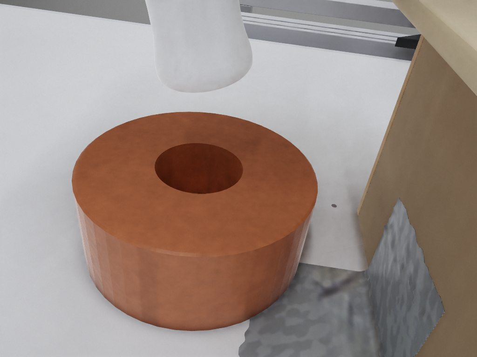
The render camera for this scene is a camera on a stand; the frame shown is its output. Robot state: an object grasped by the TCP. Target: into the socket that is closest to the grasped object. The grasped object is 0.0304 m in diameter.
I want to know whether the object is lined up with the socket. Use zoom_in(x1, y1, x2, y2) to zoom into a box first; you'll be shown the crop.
zoom_in(90, 0, 350, 260)
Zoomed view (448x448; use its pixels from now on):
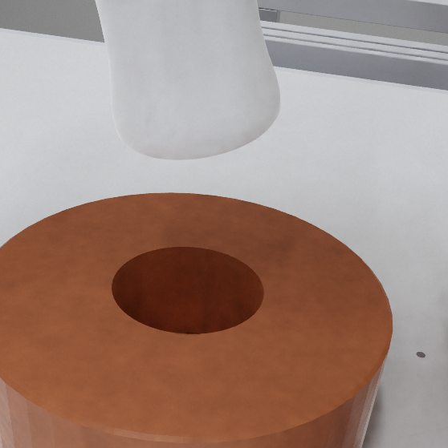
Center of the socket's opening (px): [188, 286]
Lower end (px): [199, 120]
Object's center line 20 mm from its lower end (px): [178, 9]
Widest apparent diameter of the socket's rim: 152 px
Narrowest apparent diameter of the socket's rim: 86 px
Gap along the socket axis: 35.3 mm
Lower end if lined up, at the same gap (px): [197, 126]
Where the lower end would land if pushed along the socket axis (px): [191, 278]
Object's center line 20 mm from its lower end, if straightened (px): [205, 5]
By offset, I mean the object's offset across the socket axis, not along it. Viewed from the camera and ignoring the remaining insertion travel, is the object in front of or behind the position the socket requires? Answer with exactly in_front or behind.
behind
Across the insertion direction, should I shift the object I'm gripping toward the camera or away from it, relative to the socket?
I should shift it toward the camera.
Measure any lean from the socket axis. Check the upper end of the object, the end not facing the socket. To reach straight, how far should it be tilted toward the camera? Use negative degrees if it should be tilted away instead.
-6°
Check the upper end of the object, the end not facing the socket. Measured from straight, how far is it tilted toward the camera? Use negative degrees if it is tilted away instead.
6°
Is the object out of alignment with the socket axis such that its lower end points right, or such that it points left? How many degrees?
Right, 13 deg
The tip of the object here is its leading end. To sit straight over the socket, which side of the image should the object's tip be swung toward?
Left
